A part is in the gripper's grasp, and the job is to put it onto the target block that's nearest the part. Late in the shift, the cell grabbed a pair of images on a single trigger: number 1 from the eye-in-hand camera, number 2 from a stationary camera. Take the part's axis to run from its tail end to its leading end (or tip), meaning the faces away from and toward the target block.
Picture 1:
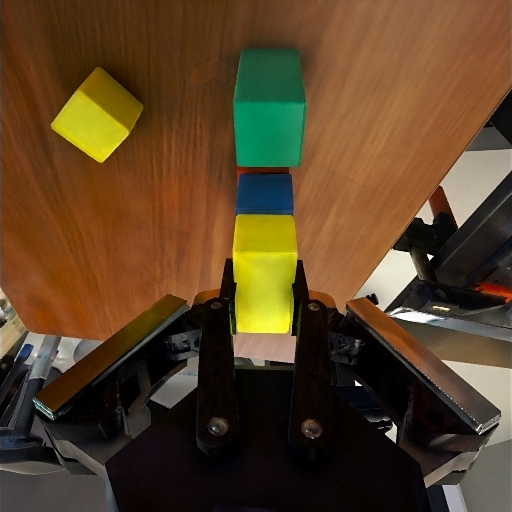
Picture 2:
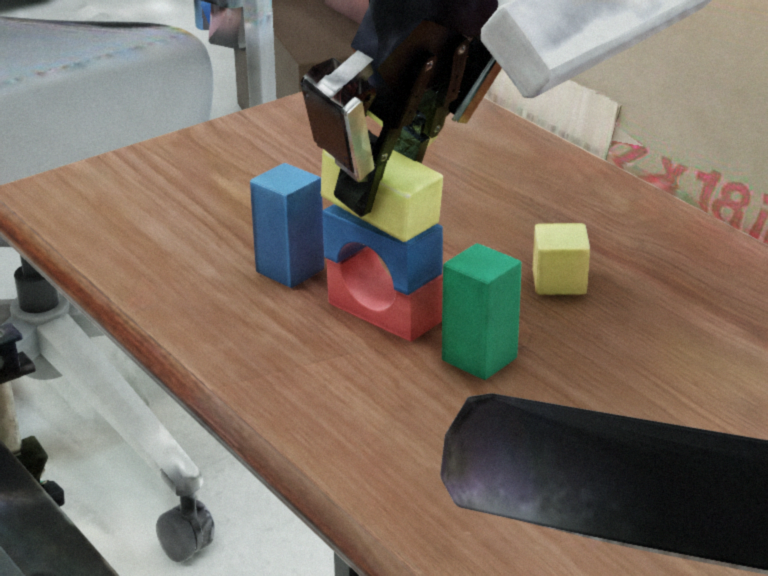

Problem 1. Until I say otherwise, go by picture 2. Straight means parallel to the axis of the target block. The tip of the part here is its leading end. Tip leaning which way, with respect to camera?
Away from the camera.

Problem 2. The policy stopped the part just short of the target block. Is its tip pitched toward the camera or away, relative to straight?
Its tip is pitched away from the camera.

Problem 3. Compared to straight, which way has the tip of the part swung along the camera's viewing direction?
Away from the camera

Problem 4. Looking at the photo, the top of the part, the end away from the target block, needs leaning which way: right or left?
left

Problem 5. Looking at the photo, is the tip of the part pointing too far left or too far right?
It's pointing too far left.

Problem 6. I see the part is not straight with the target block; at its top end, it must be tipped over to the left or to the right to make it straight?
It must be tipped to the left.

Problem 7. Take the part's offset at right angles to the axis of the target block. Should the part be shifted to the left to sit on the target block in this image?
No

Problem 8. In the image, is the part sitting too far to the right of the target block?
No

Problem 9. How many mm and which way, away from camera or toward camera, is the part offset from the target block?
1 mm away from the camera.
